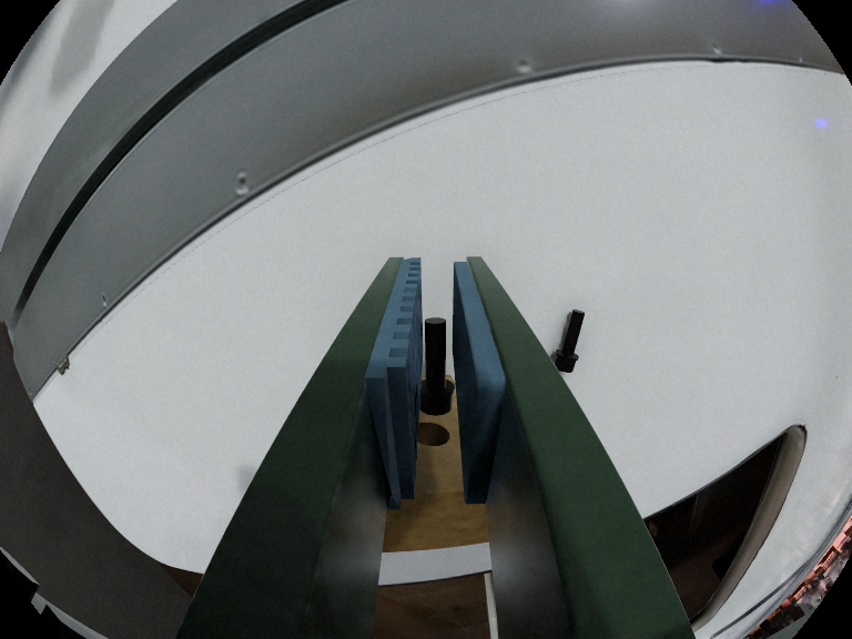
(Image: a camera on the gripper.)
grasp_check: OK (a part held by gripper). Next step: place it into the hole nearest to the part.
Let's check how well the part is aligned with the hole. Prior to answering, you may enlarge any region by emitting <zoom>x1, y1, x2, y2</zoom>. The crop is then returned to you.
<zoom>310, 260, 540, 490</zoom>
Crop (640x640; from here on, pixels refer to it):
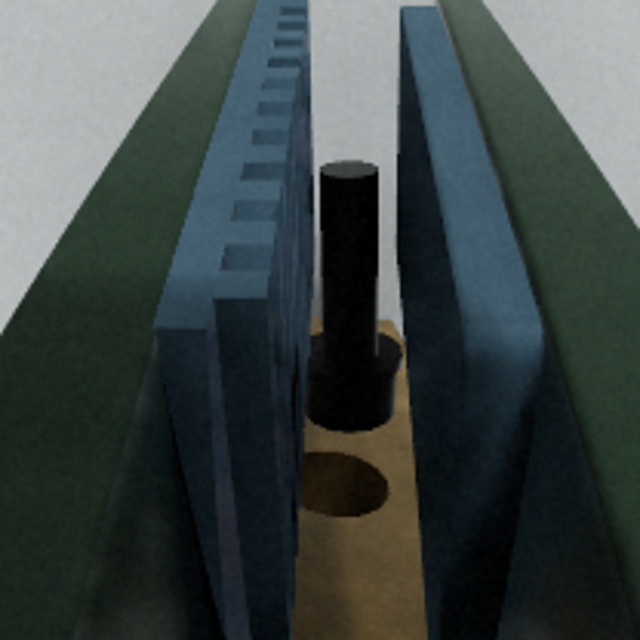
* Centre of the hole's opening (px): [334, 482]
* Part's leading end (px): [349, 408]
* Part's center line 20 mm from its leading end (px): [349, 203]
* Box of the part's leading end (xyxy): [305, 386, 395, 432]
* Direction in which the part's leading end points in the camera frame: [0.01, 0.96, 0.28]
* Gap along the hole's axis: 0.0104 m
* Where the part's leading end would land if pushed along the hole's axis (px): [333, 497]
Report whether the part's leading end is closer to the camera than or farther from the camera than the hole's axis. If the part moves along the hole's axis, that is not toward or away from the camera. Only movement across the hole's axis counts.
Closer
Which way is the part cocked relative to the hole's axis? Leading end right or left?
Right
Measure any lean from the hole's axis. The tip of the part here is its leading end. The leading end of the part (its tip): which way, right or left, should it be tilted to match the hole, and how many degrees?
Left, 9°
